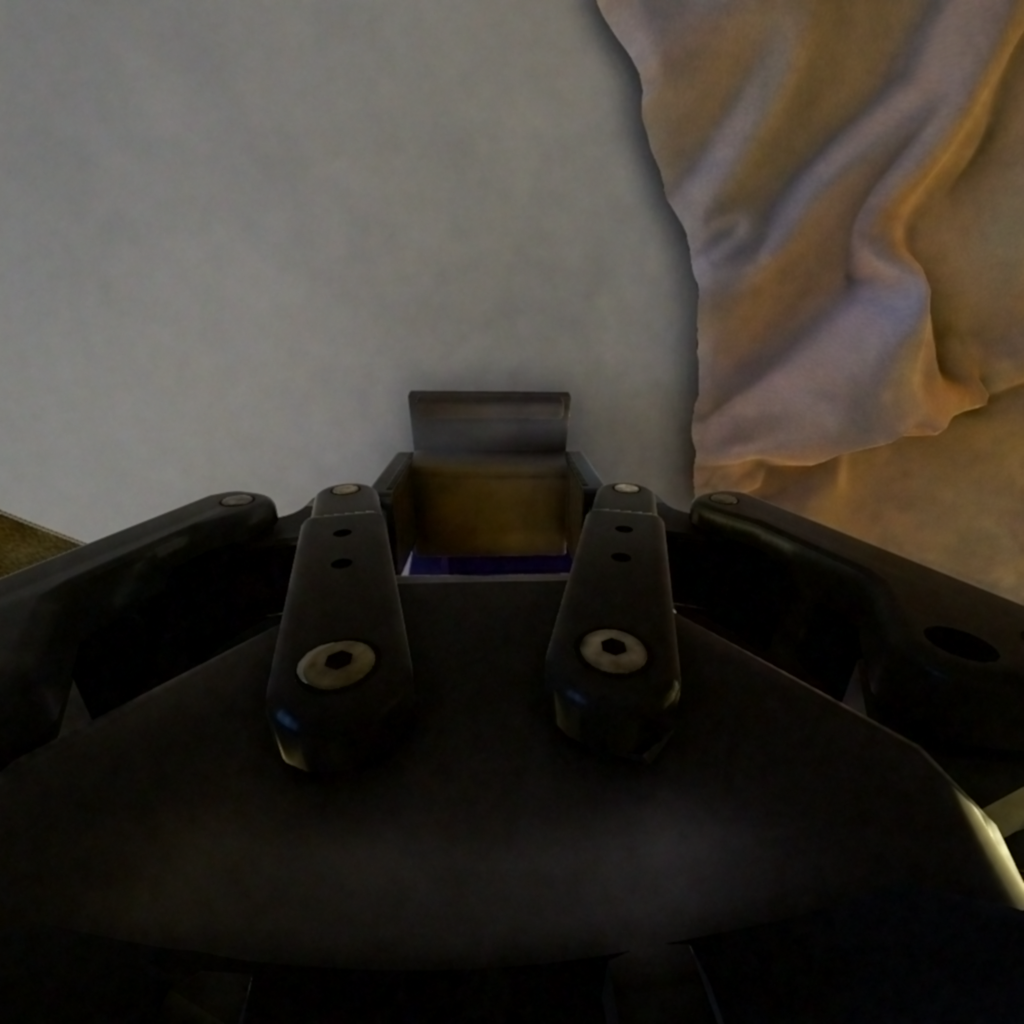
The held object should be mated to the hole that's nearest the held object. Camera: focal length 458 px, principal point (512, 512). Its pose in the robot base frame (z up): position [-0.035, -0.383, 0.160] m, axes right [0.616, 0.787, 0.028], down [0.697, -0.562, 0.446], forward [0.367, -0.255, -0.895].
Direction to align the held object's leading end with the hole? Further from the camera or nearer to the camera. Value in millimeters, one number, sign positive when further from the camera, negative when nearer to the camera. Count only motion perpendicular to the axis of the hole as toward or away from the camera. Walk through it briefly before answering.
Leading end at (490, 536), hole at (514, 548)
Gap along the axis ≈ 3.1 mm
Pushed straight in, it lands at (490, 544)
Its miss has a component of 3.9 px further from the camera
Scale that way ≈ 2.31 px/mm
Offset = 3.9 / 2.31 = 1.7 mm
=> -1.7
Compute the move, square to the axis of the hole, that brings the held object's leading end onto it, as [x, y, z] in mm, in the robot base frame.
[4.9, 5.3, 1.7]
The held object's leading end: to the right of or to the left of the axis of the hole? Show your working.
Leading end at (490, 536), hole at (514, 548)
Gap along the axis ≈ 3.1 mm
Pushed straight in, it lands at (490, 544)
Its miss has a component of 23.5 px to the left
Scale that way ≈ 3.26 px/mm
Offset = 23.5 / 3.26 = 7.2 mm
=> Left
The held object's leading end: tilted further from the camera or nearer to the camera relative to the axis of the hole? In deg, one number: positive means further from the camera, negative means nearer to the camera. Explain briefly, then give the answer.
If it were straight, the held object would be seen about 46° from end-on
It's seen about 51° from end-on
Its back end leans 51 - 46 = 5° further from the camera, so its leading end points nearer to the camera
=> -5
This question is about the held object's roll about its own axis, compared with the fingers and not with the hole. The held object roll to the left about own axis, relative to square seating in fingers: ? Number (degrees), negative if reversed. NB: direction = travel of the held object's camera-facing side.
-1
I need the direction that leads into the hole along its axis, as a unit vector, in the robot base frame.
[0.75, -0.61, -0.25]
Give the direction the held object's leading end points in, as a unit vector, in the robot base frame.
[0.76, -0.63, -0.16]
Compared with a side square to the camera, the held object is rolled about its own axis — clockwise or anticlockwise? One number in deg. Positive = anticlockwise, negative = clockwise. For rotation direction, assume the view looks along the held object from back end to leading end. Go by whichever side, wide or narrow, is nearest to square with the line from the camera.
1
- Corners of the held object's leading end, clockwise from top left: (422, 518), (556, 517), (565, 557), (415, 559)
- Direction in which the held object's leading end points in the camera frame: [-0.03, 0.81, 0.58]
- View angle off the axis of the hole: 45 degrees
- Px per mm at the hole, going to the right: 3.3
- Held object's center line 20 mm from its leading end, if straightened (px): (490, 484)
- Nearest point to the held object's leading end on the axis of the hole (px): (514, 540)
